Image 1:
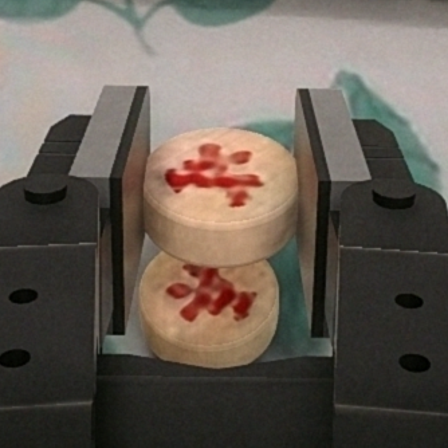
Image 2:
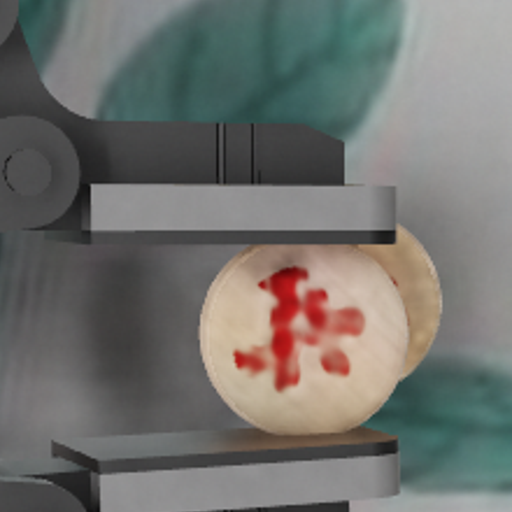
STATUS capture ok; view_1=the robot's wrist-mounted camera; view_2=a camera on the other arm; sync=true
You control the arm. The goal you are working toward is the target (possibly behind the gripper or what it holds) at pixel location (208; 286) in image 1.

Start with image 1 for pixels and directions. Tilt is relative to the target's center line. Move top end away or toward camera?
toward
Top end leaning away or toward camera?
away
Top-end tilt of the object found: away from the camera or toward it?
The top end is tilted 9° away from the camera.
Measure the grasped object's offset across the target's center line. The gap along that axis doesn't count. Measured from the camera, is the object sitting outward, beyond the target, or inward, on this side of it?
Inward
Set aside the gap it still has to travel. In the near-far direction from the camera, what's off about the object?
It's too near the camera.
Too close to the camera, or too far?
Too close.
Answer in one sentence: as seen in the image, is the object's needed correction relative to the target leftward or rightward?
Its needed correction is leftward.
